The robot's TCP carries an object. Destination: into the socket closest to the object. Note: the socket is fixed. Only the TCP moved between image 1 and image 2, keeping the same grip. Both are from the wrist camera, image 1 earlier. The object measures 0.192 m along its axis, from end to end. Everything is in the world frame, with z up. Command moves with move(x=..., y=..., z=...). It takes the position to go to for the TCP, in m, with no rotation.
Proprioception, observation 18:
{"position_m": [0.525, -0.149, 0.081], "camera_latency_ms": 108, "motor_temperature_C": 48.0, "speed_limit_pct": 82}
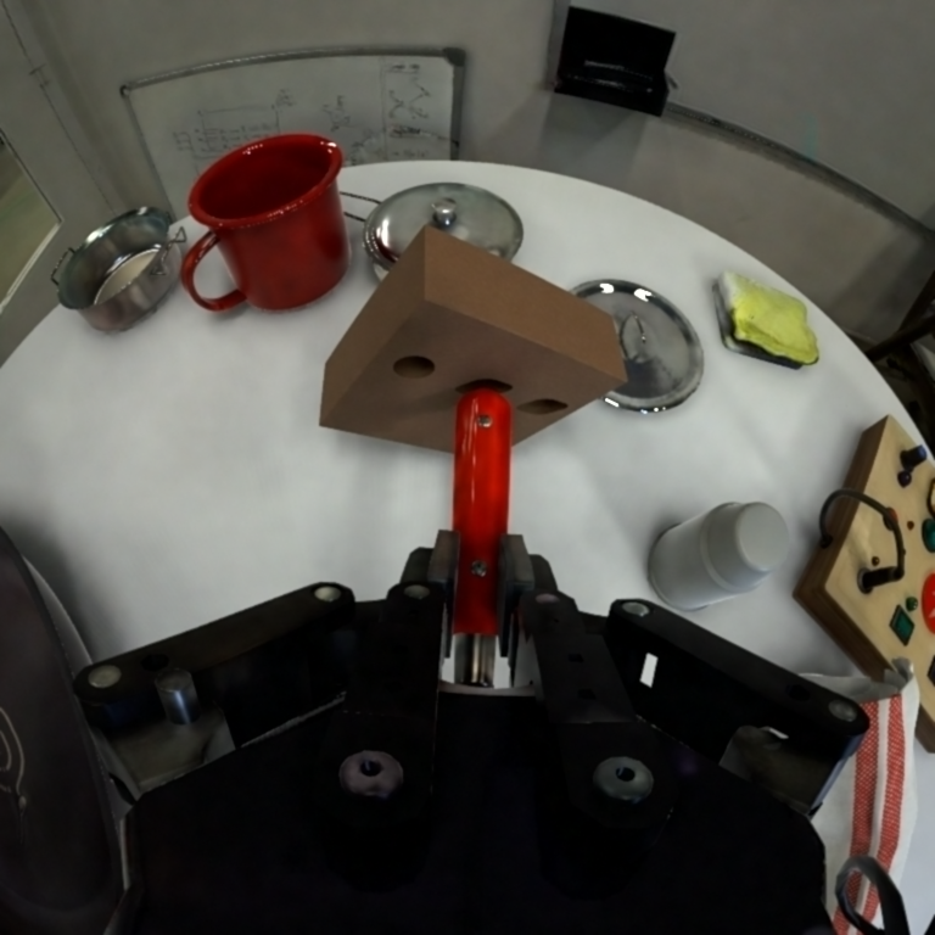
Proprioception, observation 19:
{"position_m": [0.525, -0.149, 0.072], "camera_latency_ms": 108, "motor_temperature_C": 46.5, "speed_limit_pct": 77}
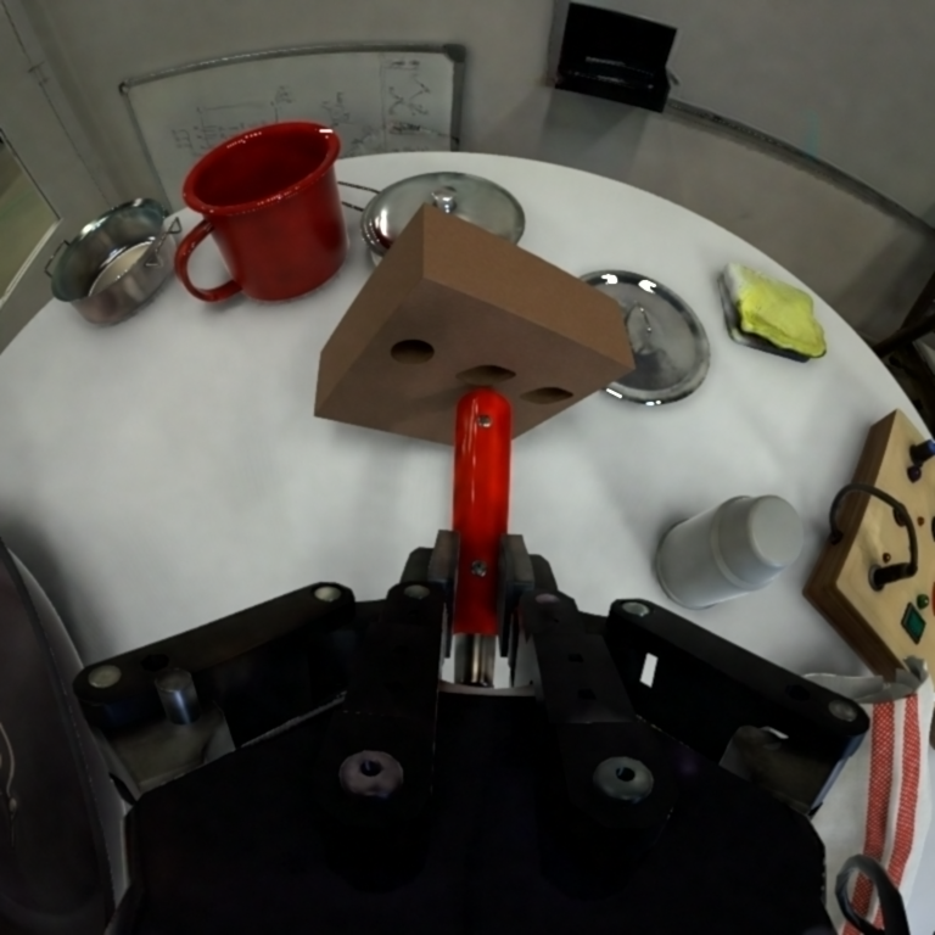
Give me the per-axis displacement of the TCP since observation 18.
[0.000, 0.000, -0.009]
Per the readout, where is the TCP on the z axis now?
0.072
